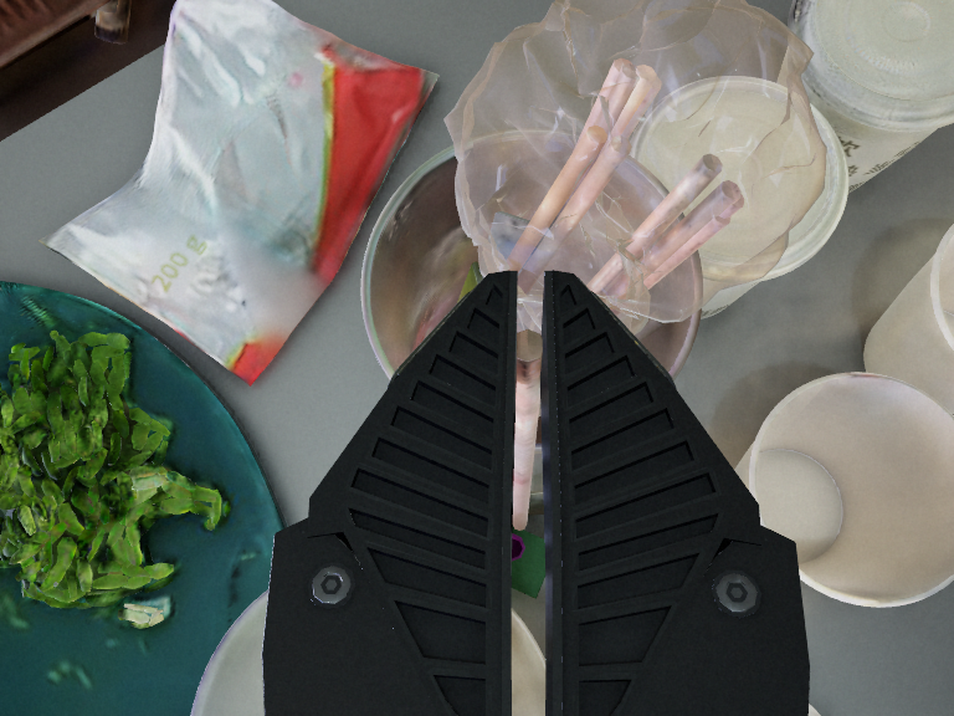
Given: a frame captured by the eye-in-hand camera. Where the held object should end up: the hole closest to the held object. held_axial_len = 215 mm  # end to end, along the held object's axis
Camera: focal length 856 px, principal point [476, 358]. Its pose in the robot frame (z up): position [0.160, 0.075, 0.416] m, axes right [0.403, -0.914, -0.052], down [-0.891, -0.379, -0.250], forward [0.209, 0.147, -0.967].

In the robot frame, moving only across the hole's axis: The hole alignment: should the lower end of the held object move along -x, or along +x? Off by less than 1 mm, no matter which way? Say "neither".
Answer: -x
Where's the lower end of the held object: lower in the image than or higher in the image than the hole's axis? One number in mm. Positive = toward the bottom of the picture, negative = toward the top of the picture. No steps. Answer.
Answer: -8.9
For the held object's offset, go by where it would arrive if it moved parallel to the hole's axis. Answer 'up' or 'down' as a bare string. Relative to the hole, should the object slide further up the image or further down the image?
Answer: down
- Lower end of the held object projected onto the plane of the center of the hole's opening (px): [519, 524]
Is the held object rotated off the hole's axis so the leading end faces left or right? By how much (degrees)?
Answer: Left, 0.6 degrees
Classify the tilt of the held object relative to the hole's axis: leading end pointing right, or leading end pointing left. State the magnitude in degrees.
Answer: Left, 0.6 degrees
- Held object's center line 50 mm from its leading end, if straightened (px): [519, 514]
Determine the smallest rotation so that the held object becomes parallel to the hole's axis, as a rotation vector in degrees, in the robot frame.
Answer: [1, -4, 0]
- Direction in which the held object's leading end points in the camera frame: [0.04, 0.31, 0.95]
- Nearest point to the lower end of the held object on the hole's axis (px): [511, 546]
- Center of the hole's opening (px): [511, 547]
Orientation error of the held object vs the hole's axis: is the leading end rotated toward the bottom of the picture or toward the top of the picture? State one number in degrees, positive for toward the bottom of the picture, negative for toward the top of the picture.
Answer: 3.8
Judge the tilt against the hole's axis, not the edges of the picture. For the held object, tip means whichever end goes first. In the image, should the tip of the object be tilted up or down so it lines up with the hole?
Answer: up
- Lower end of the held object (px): [519, 523]
